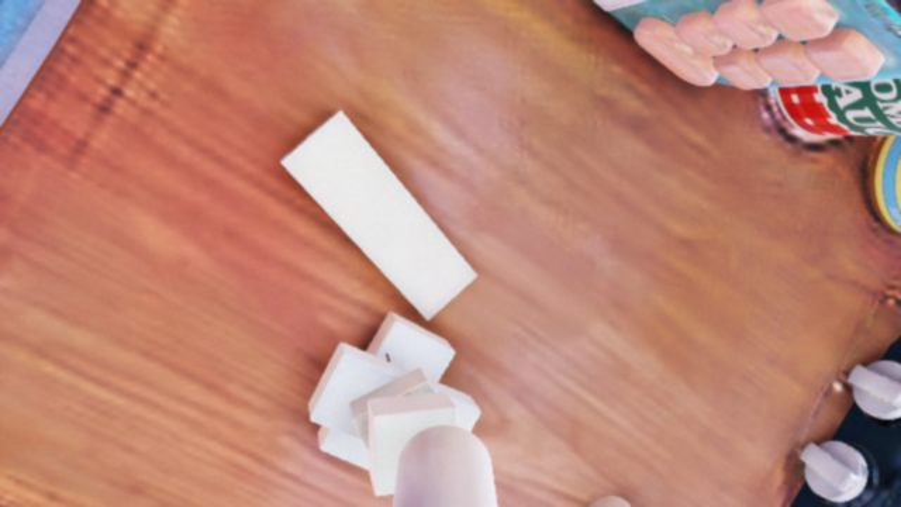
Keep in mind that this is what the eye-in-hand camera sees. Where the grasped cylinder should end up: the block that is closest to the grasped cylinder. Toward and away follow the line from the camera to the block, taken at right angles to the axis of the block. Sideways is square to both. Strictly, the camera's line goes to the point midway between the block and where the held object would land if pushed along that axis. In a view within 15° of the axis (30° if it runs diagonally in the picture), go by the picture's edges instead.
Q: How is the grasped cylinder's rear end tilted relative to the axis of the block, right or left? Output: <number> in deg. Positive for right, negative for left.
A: -14
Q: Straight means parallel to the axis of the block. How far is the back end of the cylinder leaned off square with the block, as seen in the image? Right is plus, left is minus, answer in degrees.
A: -14°
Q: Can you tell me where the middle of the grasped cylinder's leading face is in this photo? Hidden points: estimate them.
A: (444, 467)
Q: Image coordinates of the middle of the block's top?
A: (416, 452)
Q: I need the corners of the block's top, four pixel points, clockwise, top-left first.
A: (373, 416), (457, 406), (457, 485), (374, 497)
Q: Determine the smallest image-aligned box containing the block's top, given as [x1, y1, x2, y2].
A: [373, 406, 457, 497]
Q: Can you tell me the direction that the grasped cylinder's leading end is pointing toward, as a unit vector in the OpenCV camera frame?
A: [0.00, -0.21, 0.98]
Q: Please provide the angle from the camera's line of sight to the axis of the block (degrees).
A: 30
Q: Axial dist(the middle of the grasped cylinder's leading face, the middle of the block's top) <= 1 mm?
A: No
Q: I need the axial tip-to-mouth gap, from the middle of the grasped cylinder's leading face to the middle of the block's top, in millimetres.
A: 15.3
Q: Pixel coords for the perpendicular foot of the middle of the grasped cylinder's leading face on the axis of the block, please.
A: (426, 475)
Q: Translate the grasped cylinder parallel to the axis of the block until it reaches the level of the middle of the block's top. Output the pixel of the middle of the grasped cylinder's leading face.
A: (433, 444)
